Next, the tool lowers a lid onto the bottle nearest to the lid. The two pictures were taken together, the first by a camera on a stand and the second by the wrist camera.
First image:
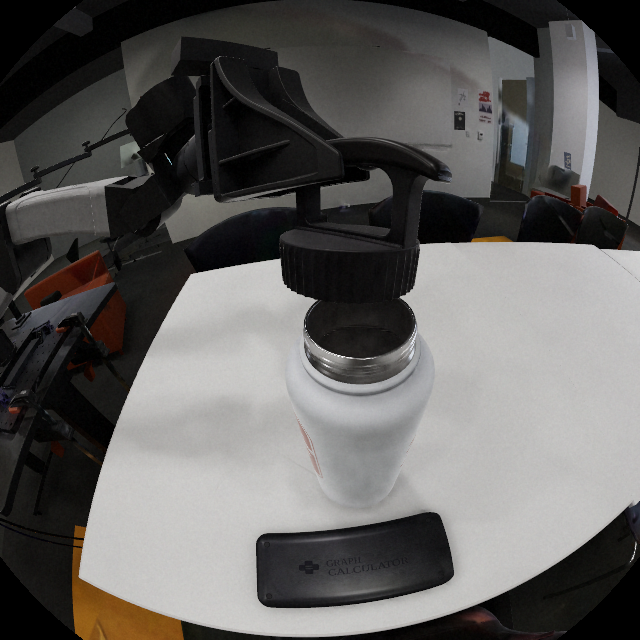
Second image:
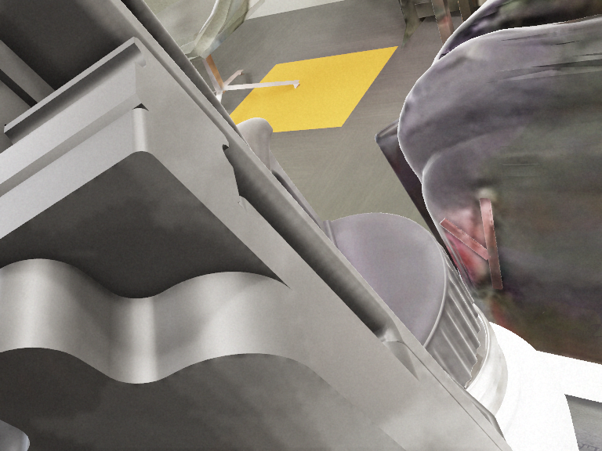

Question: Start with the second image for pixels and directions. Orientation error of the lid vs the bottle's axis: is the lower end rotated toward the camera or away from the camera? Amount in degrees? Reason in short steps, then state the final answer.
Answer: Lower end at (363, 356)
10 mm back along its center line: (346, 336)
If it were straight, that would be at (352, 331)
The difference has a component of 1.3 px toward the camera
At about 2.53 px/mm, that's 1.3 / 2.53 = 0.5 mm
Its top leans asin(0.5 / 10) = 3° that way, so its lower end points away from the camera
Final answer: 3° away
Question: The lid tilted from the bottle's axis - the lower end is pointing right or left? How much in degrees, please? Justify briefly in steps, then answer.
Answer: Lower end at (363, 356)
10 mm back along its center line: (346, 336)
If it were straight, that would be at (352, 331)
The difference has a component of 7.6 px left
At about 3.7 px/mm, that's 7.6 / 3.7 = 2.1 mm
Its top leans asin(2.1 / 10) = 12° that way, so its lower end points right
Final answer: 12° right
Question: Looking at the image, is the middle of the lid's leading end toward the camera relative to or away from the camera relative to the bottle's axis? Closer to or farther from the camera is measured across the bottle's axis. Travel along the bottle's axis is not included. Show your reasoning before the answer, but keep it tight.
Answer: The second image: lower end at (363, 356), bottle at (396, 349)
The first image: lower end at (348, 276), bottle at (359, 317)
Let g be the gap along the axis, d the offset away from the second image's camera, and s the offset to the right in the second image
s ≈ -9.5 mm
In the second image it looks 1.4 mm out along the axis: 0.71 g + 0.7 d + 0.02 s = 1.4
In the first image it looks 21.1 mm out along the axis: 0.78 g - 0.35 d - 0.52 s = 21.1
Solving: g = 14.9 mm, d = -12.9 mm
Final answer: toward
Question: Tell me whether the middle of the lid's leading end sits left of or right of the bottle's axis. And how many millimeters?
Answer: 9.5 mm left
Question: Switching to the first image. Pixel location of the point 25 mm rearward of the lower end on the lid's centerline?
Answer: (350, 228)
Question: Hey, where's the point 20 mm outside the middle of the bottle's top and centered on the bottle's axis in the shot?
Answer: (359, 283)
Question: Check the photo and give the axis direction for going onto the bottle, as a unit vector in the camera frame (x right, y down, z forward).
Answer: [0.10, 0.77, 0.63]
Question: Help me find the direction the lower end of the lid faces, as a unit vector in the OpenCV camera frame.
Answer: [0.01, 0.88, 0.48]
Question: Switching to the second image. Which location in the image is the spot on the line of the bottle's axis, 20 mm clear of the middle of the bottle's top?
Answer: (377, 302)
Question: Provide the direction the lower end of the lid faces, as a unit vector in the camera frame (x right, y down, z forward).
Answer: [0.52, 0.64, 0.56]
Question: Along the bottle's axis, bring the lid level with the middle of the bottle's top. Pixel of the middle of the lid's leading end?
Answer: (378, 390)
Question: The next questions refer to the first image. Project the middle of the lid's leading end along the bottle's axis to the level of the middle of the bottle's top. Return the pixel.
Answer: (349, 300)
